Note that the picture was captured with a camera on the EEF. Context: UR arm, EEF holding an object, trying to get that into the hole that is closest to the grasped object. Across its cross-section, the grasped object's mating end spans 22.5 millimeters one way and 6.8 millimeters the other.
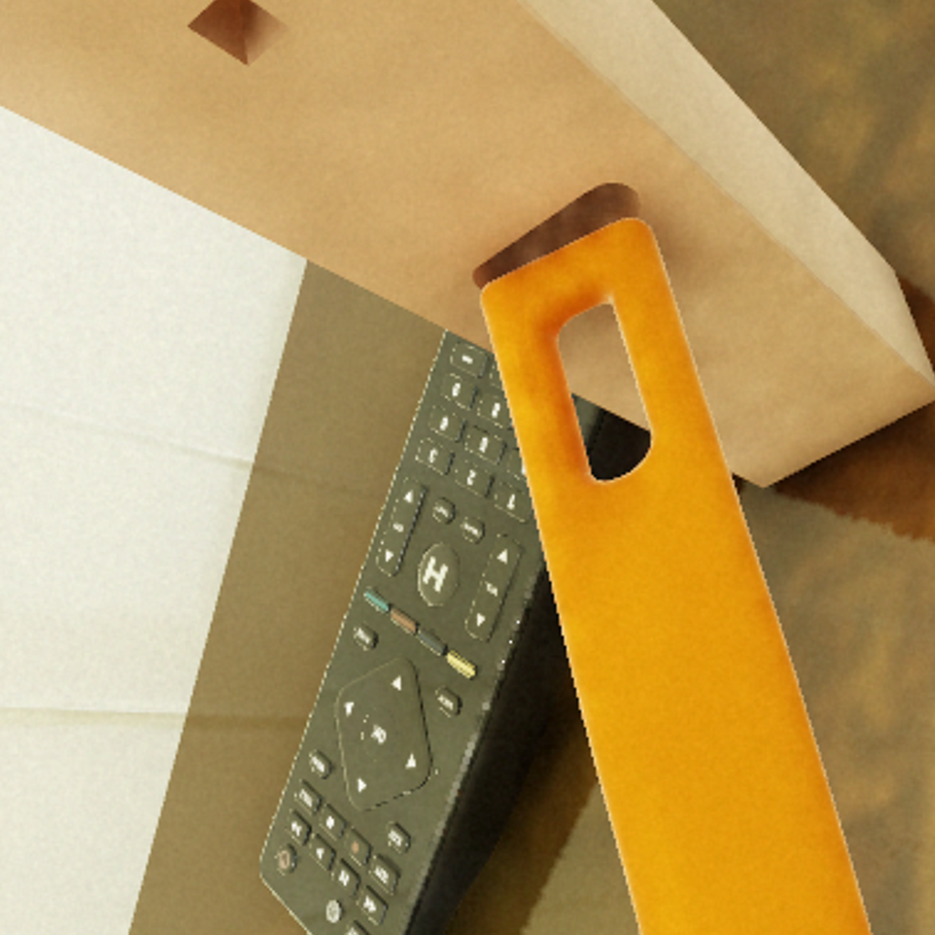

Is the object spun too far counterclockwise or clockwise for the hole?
Clockwise
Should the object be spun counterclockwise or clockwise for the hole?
Counterclockwise
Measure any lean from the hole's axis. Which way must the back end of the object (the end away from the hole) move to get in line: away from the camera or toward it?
Away from the camera
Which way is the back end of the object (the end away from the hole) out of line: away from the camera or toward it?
Toward it
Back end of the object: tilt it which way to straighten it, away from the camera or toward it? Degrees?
Away from the camera, 2°
